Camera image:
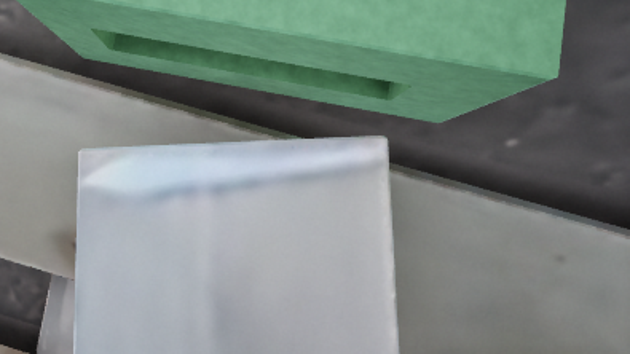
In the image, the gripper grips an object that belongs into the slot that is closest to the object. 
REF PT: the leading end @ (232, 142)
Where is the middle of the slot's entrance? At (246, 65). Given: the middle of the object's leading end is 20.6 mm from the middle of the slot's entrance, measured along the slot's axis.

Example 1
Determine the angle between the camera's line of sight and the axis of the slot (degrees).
74.6°
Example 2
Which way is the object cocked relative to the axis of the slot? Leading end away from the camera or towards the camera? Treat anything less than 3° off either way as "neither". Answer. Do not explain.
neither
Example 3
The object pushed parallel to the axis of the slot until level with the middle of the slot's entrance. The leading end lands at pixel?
(247, 68)
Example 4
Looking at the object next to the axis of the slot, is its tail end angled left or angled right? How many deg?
Right, 12.5°
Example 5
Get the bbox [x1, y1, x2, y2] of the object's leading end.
[79, 135, 388, 148]
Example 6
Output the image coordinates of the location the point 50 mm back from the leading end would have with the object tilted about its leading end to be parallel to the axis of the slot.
(194, 336)
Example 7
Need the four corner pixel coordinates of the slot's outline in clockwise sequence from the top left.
(89, 27), (412, 85), (390, 100), (109, 49)
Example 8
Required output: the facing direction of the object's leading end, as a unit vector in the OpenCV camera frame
[-0.02, -0.99, 0.14]
